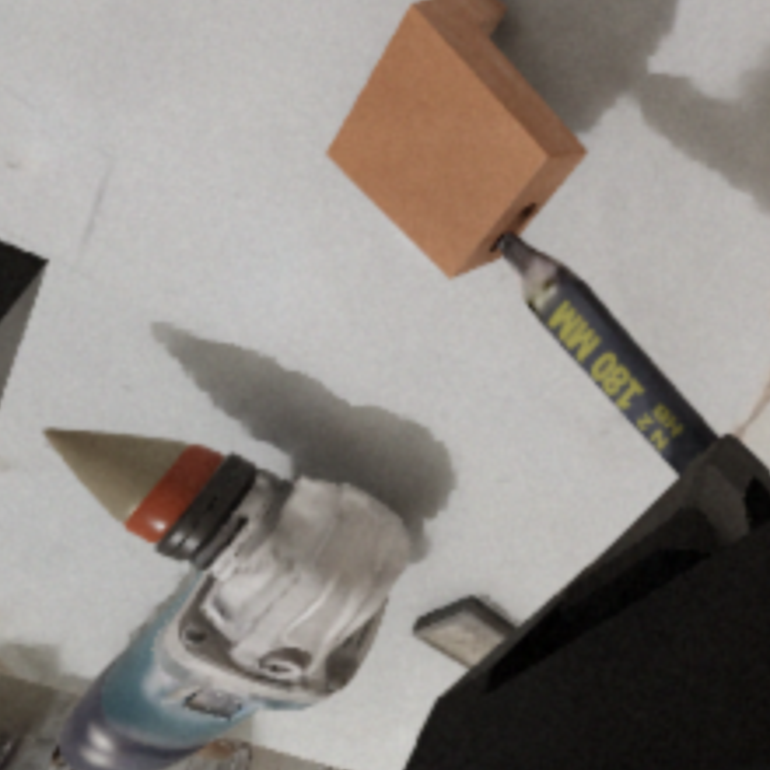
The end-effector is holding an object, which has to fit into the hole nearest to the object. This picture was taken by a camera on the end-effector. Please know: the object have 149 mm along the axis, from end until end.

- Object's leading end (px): x=504, y=238
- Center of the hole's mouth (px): x=513, y=227
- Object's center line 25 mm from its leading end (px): x=583, y=327
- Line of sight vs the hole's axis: 78°
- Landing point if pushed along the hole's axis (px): x=501, y=235
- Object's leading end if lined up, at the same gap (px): x=516, y=230
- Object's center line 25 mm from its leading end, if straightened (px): x=586, y=324
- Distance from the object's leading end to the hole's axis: 4.2 mm
